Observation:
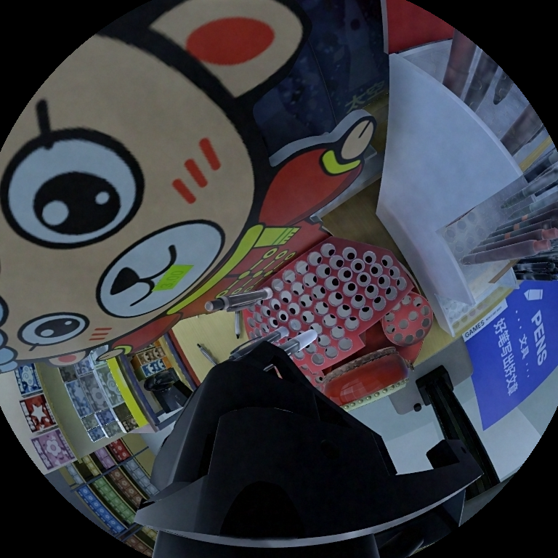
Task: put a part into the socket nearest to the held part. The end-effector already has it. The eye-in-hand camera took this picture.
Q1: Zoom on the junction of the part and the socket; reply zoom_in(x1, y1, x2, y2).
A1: zoom_in(270, 290, 370, 390)
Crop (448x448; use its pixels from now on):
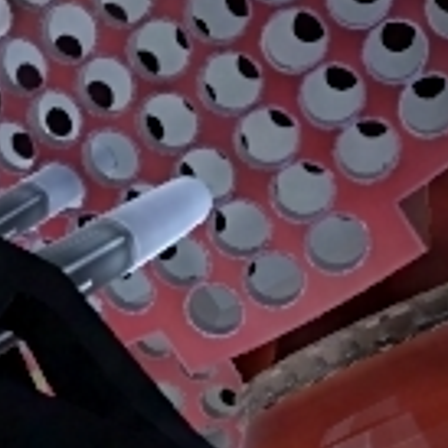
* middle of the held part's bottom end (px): x=206, y=189
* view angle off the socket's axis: 20°
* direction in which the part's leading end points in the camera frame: [0.44, 0.06, 0.89]
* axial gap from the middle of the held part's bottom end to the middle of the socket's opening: 3 mm
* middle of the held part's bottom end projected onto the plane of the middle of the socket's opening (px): x=208, y=185
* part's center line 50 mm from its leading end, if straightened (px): x=143, y=272
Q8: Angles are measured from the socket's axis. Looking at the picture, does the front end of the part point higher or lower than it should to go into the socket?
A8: lower
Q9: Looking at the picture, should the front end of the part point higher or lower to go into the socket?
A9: higher
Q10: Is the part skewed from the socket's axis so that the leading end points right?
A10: yes
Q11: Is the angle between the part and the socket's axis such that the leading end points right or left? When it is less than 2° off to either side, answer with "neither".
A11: right
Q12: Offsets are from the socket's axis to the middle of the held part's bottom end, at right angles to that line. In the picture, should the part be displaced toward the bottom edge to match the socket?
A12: No
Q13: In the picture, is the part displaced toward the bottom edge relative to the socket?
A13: Yes
